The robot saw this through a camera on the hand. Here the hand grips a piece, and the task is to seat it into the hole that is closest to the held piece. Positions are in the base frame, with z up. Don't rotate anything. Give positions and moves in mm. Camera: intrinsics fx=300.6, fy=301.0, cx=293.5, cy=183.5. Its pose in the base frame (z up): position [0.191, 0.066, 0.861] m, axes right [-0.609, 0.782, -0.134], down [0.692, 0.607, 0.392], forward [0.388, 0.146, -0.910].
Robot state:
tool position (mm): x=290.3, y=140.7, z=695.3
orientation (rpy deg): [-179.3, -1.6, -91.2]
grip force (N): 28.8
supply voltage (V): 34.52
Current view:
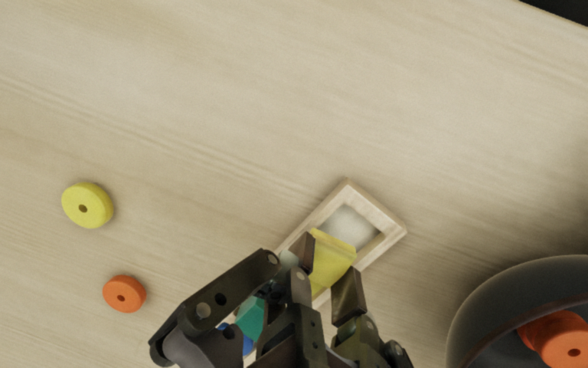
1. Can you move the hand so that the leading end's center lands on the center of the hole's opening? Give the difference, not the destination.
x=-15.8, y=7.4, z=-9.8
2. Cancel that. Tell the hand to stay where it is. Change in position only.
x=0.0, y=0.0, z=0.0
